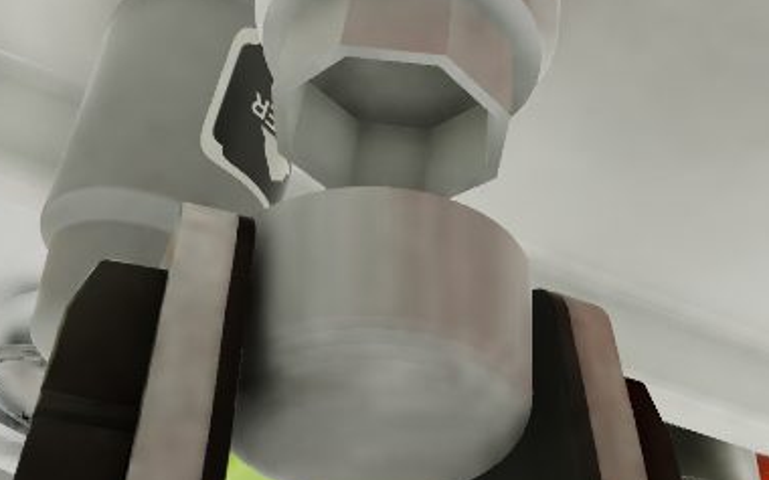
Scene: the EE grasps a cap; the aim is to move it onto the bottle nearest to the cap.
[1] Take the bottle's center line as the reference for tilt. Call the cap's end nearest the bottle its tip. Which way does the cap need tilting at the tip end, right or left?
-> Right
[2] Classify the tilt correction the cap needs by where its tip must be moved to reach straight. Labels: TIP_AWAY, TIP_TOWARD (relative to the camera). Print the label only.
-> TIP_TOWARD
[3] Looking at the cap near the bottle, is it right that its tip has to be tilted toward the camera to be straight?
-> Yes
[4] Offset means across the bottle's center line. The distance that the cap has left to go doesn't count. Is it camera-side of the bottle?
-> No.
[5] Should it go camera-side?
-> Yes.
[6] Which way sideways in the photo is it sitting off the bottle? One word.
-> right
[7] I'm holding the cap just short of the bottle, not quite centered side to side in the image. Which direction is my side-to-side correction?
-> Leftward.
